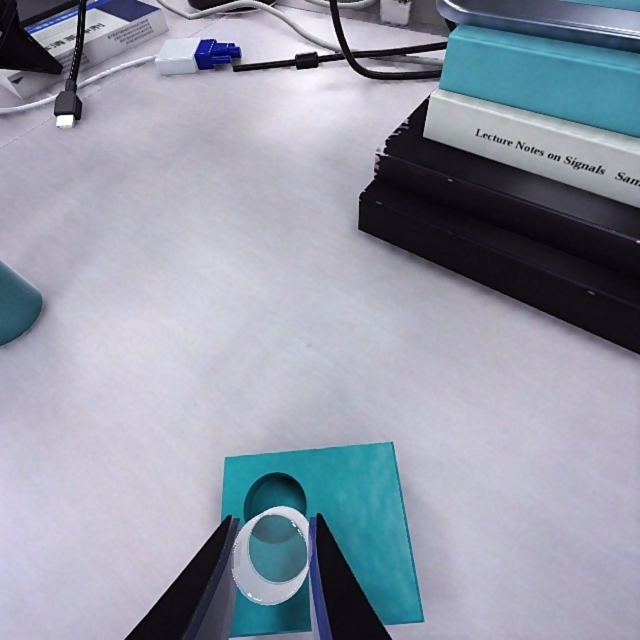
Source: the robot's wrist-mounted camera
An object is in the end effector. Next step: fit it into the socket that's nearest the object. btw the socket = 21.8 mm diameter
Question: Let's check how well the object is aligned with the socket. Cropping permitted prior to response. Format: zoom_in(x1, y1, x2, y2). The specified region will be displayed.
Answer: zoom_in(130, 360, 410, 640)
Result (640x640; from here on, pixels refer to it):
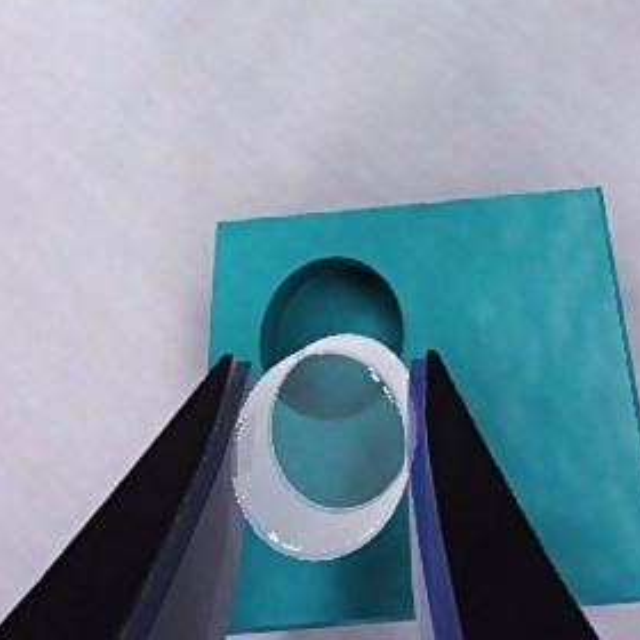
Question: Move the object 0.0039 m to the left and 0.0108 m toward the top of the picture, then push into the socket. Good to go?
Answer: No. Tilt the object's tail end 4 deg to the left and 5 deg toward the top of the picture, pivoting on its leading end. Then make that move, and guide it straight in.
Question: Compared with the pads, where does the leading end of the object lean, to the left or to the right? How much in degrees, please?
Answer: 0 deg
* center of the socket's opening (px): (331, 335)
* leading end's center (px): (343, 420)
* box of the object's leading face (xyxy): [266, 335, 419, 513]
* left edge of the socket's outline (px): (259, 335)
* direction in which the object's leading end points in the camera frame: [0.00, 0.44, 0.90]
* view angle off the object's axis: 8 deg
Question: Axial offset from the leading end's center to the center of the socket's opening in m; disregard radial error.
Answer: Unclear when looking along the axis: about 0.0000 to 0.0110 m. A side view would help.
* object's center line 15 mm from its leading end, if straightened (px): (322, 422)
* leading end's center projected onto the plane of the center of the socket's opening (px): (353, 420)
